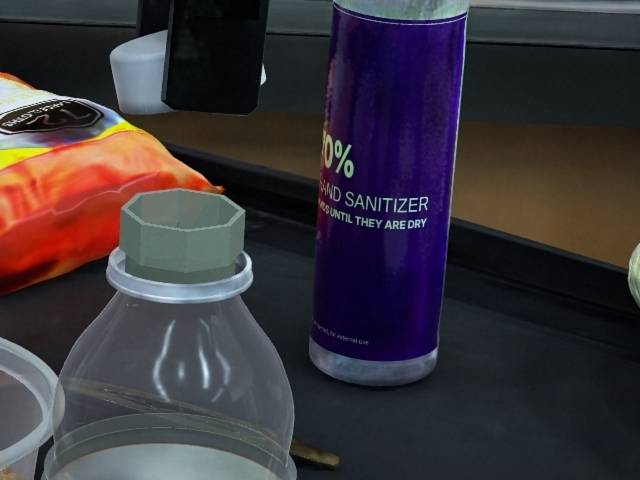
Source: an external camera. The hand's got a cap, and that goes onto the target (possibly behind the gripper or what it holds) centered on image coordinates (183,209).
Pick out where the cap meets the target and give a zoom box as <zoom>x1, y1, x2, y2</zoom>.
<zoom>50, 0, 360, 310</zoom>
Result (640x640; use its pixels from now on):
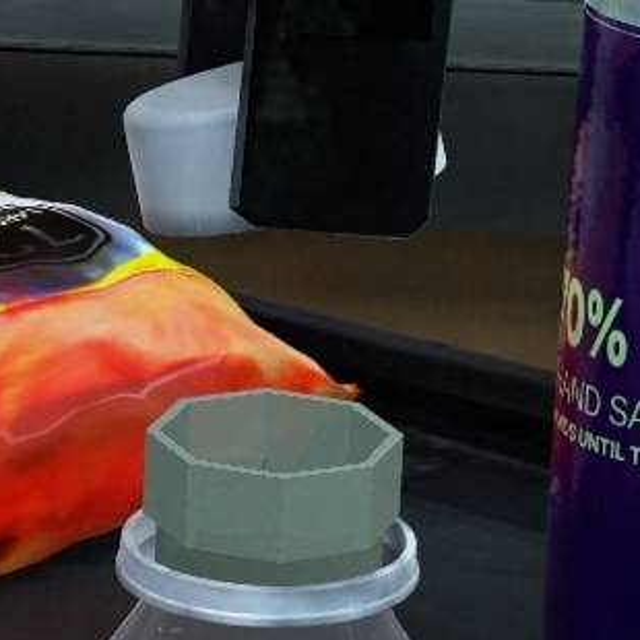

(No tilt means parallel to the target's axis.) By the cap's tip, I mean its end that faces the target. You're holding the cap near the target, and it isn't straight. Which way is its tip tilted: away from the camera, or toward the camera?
toward

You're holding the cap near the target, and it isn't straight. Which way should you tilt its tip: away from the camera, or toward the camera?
away

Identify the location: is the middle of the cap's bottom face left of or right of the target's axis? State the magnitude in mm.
Right, 1 mm

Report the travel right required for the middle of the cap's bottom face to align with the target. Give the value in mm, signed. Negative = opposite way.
-1

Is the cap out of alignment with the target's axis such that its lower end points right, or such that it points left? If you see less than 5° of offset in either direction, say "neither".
Right

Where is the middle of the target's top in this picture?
(275, 431)

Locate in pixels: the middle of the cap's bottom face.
(295, 195)

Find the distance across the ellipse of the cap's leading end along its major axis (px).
308 px

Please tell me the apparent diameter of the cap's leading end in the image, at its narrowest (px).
55 px

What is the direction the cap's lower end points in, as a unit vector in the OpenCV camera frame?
[0.20, 0.95, 0.25]

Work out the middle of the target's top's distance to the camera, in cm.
56.0 cm

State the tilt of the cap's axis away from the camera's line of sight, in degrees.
80°

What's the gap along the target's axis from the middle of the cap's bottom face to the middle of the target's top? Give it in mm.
28 mm

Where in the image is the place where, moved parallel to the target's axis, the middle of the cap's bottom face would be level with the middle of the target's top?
(285, 428)

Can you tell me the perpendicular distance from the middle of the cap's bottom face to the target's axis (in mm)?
2 mm
